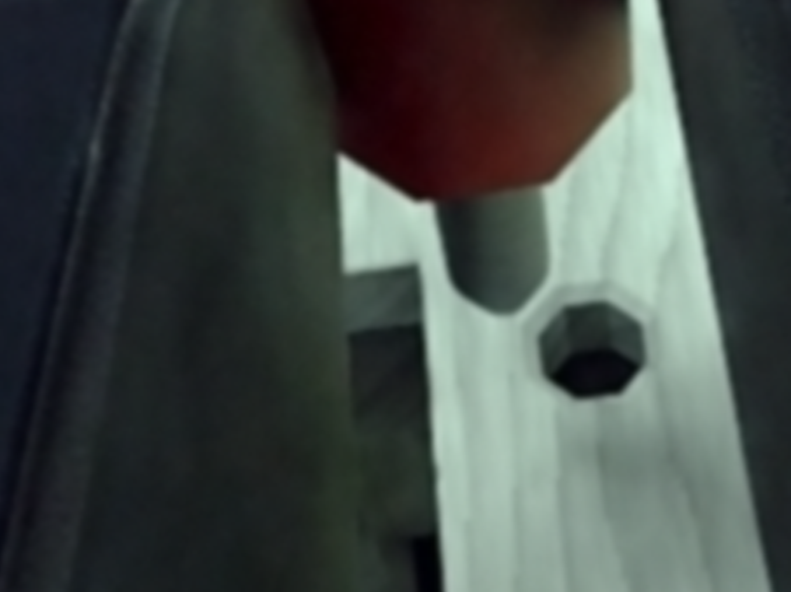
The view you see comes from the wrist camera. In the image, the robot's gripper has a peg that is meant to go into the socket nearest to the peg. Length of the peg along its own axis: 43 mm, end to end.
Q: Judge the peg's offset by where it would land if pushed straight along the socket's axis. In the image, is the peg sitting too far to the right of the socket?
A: No
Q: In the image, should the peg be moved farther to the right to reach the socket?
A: Yes
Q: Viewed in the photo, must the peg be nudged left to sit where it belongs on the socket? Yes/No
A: No
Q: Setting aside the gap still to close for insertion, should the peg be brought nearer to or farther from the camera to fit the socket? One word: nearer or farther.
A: farther
